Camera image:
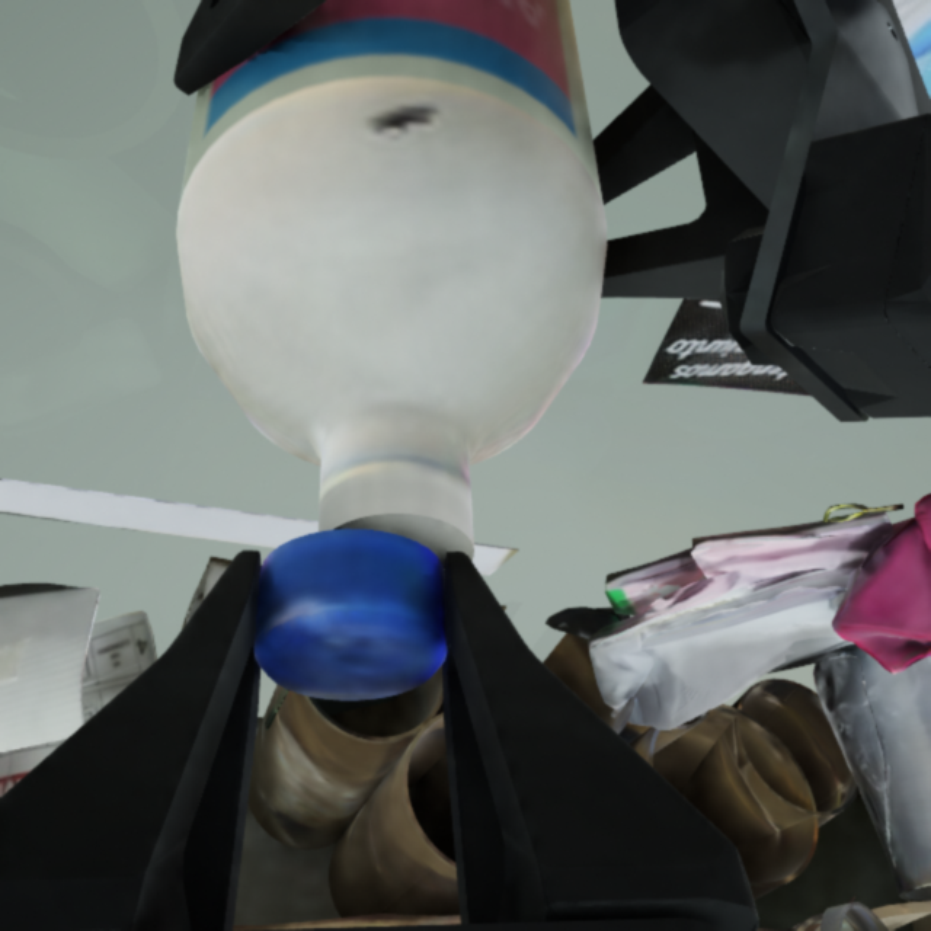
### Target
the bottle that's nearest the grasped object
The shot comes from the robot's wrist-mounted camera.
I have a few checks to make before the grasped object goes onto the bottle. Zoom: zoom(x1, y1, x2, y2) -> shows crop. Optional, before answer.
zoom(150, 360, 570, 780)
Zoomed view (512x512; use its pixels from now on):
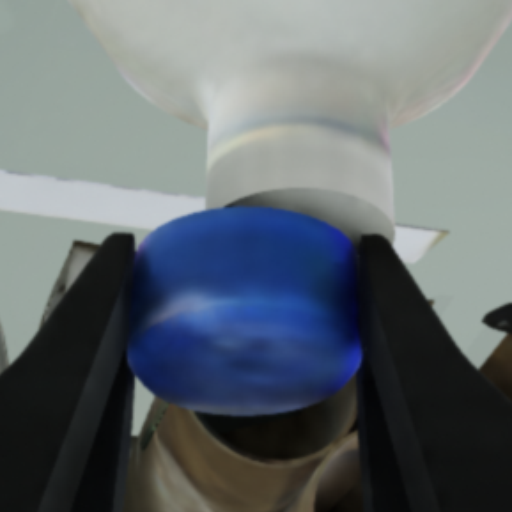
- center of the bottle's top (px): (299, 238)
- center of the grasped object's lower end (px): (247, 264)
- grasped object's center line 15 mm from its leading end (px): (245, 373)
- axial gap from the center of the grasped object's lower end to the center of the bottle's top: 2 mm
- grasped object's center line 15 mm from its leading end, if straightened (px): (245, 373)
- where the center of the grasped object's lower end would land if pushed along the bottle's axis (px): (247, 249)
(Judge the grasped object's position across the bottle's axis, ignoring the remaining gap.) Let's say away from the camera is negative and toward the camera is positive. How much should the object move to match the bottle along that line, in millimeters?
+3 mm
